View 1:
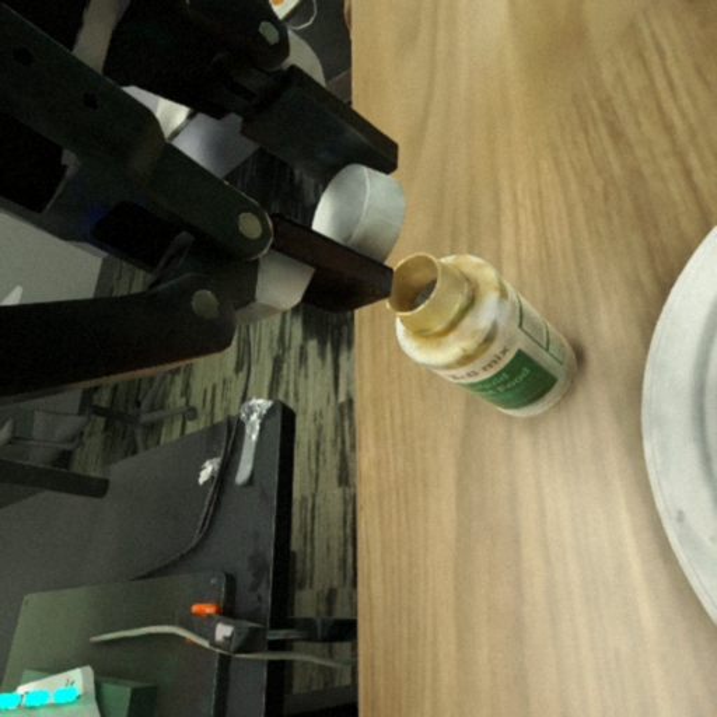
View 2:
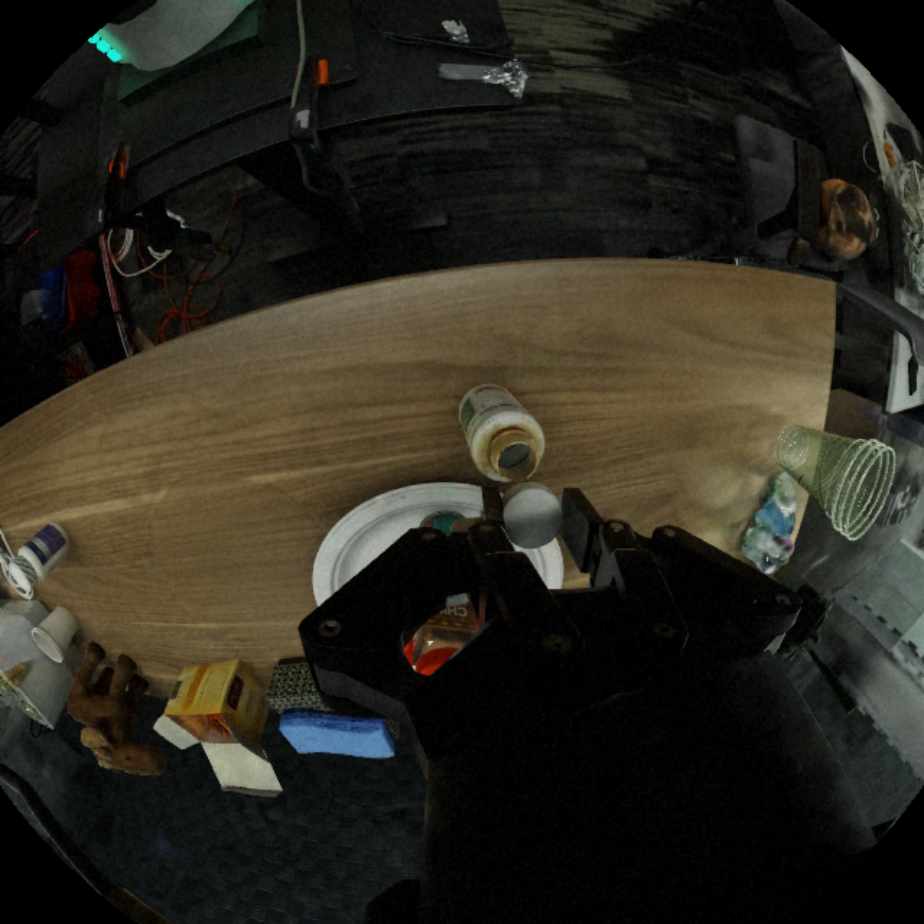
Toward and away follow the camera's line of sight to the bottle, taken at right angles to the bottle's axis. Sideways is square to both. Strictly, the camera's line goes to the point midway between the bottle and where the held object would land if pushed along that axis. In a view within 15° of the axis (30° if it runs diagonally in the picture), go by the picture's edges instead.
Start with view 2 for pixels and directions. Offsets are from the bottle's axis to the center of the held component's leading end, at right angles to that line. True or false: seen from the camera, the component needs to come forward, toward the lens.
True
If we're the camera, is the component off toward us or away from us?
away from us
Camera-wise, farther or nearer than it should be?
Farther
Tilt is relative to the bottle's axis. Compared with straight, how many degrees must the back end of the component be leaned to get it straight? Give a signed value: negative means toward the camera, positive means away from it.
+14.8°
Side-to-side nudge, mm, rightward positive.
6.9 mm
